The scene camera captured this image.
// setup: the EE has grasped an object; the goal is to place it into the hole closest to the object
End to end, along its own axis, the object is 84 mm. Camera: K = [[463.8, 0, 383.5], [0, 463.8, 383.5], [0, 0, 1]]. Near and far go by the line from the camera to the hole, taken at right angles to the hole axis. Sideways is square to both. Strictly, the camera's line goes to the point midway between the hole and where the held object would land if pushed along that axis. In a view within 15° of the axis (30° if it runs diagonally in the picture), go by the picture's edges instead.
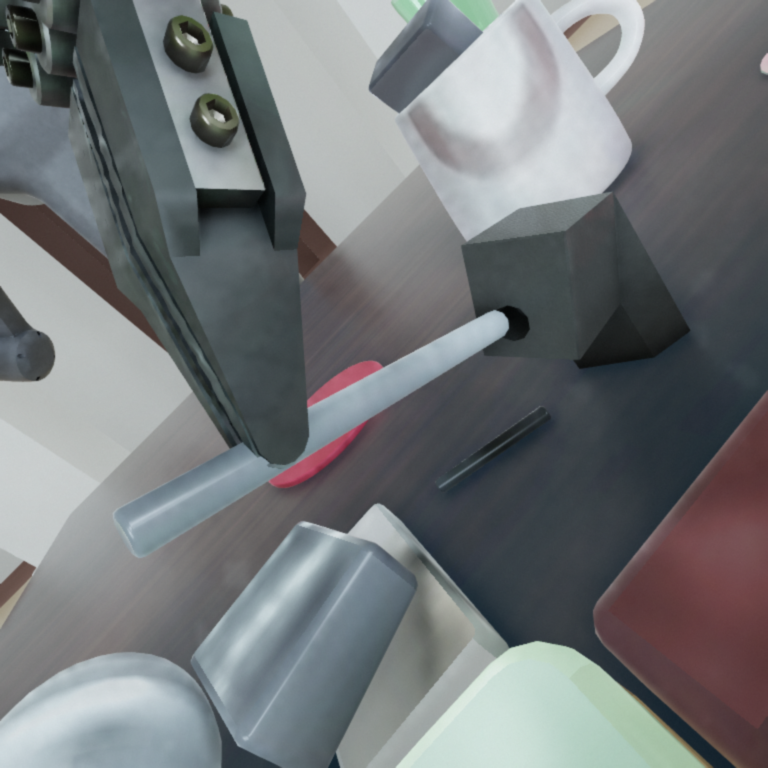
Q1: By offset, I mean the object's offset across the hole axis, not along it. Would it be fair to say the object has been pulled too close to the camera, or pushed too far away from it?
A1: pushed
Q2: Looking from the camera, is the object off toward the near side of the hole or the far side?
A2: Far side
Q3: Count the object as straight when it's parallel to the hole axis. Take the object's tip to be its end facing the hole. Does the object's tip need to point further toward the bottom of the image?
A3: No
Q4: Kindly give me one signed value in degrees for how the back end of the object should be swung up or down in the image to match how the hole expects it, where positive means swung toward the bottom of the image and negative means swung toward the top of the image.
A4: +8°
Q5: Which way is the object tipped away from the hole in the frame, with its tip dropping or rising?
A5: dropping
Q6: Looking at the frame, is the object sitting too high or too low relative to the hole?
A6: Too high
